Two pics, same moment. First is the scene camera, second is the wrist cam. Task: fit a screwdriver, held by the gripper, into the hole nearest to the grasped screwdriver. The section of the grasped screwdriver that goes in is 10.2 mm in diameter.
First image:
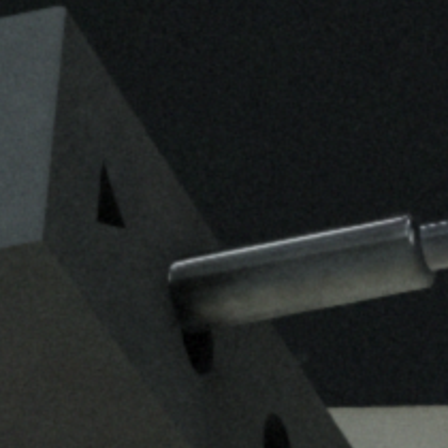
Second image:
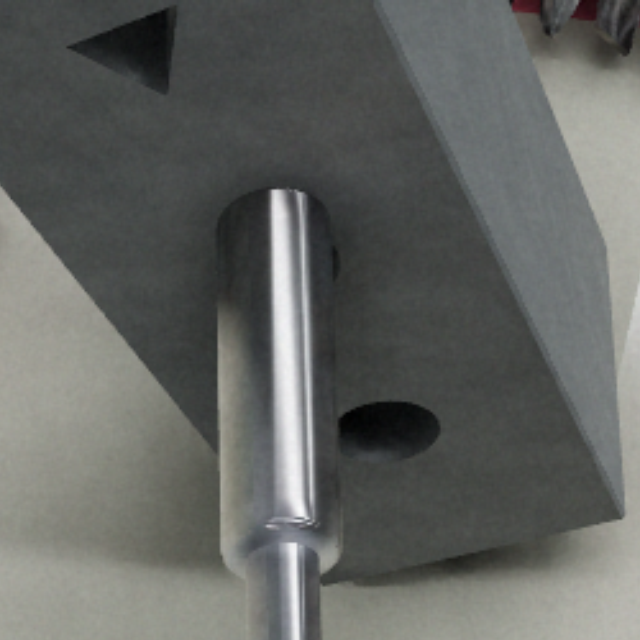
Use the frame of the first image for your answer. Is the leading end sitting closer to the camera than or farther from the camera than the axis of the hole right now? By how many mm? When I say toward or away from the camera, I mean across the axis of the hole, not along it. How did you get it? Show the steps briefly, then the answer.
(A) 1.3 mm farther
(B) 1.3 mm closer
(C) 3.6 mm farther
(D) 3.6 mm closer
The first image: leading end at (182, 295), hole at (197, 334)
The second image: leading end at (273, 223), hole at (278, 267)
Let g be the gap along the axis, d the offset away from the first image's camera, and s the offset downward in the first image
s ≈ -5.3 mm
In the first image it looks -1.0 mm out along the axis: 0.94 g + 0.34 d = -1.0
In the second image it looks -0.4 mm across the axis (right is positive): 0.86 d - 0.51 s = -0.4
Solving: g = 0.2 mm, d = -3.6 mm
Final answer: D
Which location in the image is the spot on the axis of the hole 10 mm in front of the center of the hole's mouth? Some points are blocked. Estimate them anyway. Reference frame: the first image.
(268, 321)
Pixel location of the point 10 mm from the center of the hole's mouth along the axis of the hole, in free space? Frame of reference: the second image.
(279, 361)
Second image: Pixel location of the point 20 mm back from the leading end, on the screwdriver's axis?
(278, 419)
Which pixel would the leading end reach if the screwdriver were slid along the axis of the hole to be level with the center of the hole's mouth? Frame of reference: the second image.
(273, 221)
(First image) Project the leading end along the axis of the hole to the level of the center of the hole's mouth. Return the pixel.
(180, 295)
